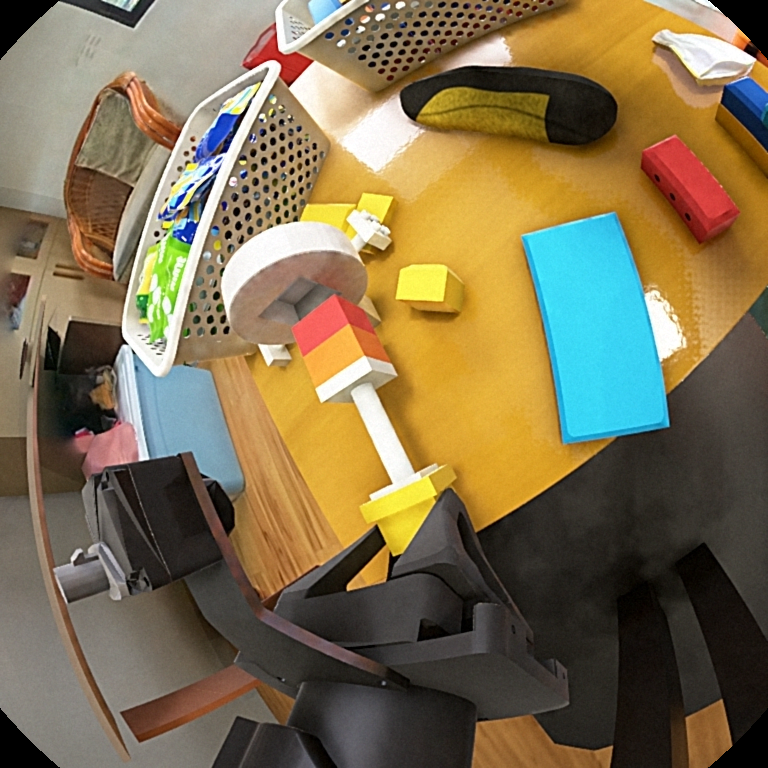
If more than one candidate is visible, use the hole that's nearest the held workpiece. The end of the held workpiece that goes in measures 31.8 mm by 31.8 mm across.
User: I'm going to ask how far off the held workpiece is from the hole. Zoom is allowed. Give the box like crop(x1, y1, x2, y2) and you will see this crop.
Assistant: crop(170, 200, 460, 490)
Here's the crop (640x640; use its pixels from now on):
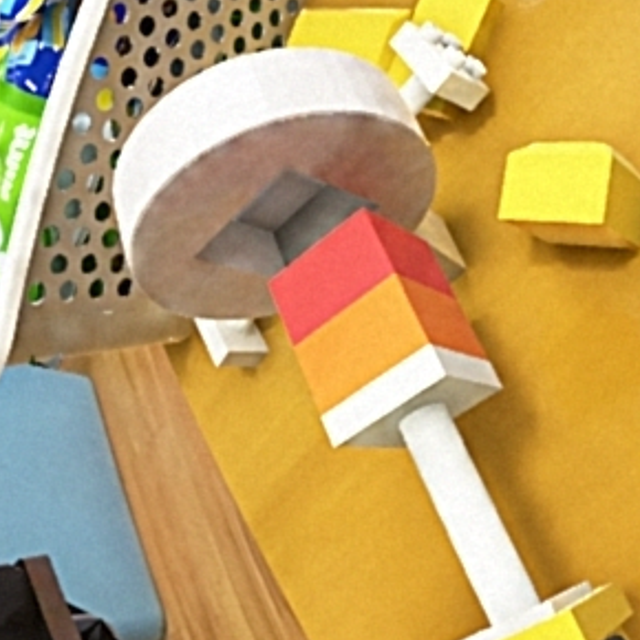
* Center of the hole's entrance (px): (288, 230)
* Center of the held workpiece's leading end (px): (350, 261)
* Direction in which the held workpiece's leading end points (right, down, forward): [-0.43, -0.87, 0.26]
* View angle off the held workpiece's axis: 61°
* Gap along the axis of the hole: 14.8 mm
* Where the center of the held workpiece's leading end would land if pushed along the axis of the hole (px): (332, 217)
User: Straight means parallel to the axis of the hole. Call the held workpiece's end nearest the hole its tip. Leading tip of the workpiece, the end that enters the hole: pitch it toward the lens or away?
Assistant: Away
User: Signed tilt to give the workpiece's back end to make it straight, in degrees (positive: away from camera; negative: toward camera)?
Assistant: -2°
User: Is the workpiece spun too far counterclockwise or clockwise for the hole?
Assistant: Clockwise
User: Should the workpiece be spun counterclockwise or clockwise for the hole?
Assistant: Counterclockwise
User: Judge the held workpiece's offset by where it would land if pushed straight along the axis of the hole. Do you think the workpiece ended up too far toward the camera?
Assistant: No
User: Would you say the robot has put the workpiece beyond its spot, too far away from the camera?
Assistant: Yes
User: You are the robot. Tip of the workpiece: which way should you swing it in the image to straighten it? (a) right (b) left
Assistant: a
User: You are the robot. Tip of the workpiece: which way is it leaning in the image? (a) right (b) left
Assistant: b
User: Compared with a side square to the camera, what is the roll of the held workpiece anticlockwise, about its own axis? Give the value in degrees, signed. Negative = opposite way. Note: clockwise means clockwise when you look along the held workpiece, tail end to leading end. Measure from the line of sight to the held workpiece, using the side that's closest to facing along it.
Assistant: 24
